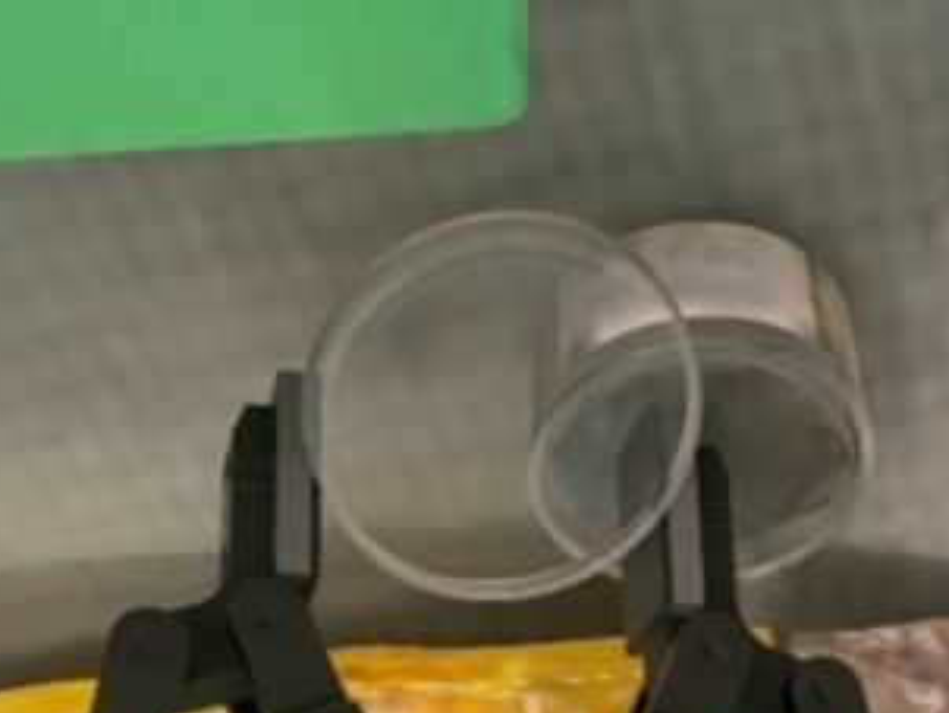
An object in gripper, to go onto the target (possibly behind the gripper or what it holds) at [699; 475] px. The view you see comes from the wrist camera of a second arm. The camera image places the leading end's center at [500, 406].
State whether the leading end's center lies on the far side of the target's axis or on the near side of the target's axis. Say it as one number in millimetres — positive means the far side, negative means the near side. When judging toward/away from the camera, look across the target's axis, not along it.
-30.1
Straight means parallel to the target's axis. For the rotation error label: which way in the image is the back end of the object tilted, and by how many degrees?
Right, 9.9°
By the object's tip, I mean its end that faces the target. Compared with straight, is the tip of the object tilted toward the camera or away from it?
The tip is tilted 20.2° away from the camera.
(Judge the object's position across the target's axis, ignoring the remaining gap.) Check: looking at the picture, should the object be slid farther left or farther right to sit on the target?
Farther right
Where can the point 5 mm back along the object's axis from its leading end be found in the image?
[505, 418]
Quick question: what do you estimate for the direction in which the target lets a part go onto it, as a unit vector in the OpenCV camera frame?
[0.01, -0.79, 0.62]
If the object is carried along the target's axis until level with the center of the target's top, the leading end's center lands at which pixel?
[499, 354]
